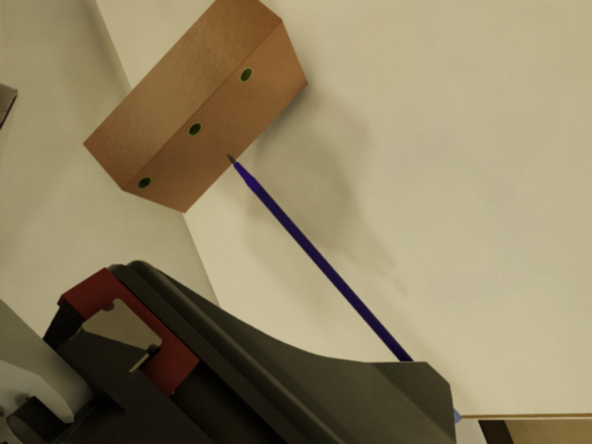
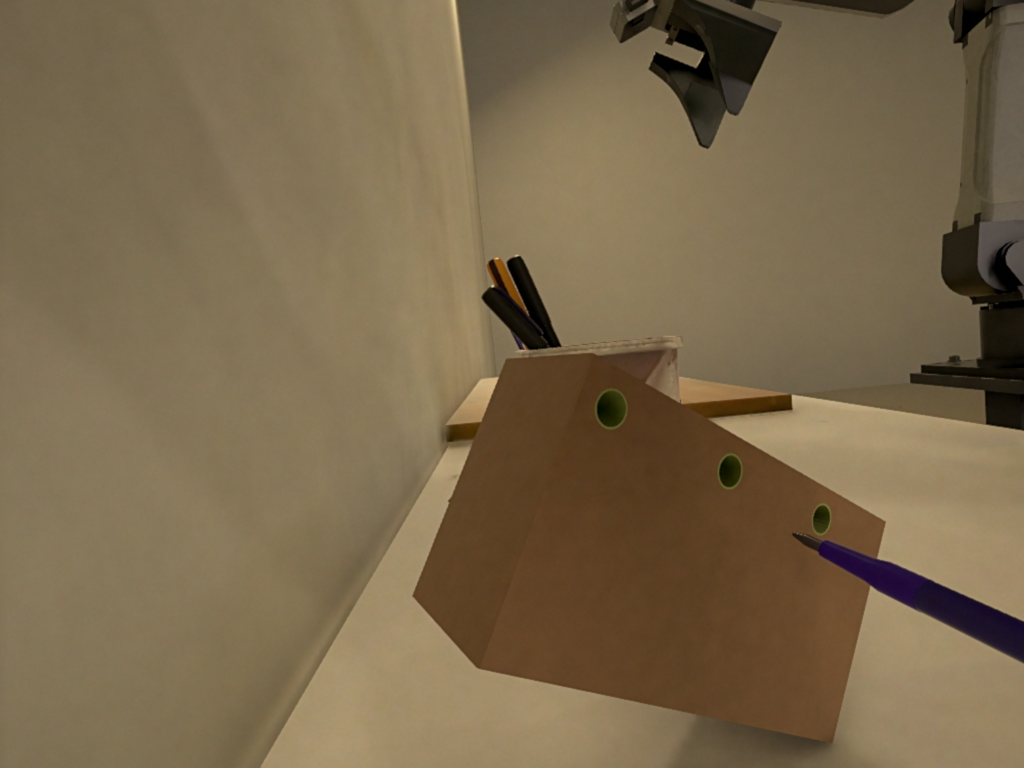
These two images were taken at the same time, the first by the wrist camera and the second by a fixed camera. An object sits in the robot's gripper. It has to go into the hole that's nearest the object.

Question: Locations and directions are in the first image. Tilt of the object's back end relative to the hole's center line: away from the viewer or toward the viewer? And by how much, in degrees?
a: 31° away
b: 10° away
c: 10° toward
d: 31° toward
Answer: b
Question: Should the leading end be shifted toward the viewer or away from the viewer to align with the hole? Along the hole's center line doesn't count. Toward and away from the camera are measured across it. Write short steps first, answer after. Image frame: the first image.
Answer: The first image: leading end at (227, 154), hole at (195, 129)
The second image: leading end at (793, 533), hole at (730, 471)
Let g be the gap along the axis, d the offset away from the first image's camera, and s the offset to the right in the first image
s ≈ 2.1 mm
In the first image it looks 15.1 mm out along the axis: 0.82 g + 0.57 d = 15.1
In the second image it looks 7.7 mm across the axis (down is positive): 0.96 d + 0.27 s = 7.7
Solving: g = 13.2 mm, d = 7.4 mm
Answer: toward
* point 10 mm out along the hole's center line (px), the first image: (210, 145)
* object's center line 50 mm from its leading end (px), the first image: (309, 249)
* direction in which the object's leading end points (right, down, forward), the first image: [-0.65, -0.75, 0.11]
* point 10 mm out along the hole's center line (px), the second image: (781, 480)
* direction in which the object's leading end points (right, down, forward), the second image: [-0.34, -0.13, 0.93]
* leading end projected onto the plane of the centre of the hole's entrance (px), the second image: (724, 515)
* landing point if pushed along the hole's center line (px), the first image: (206, 133)
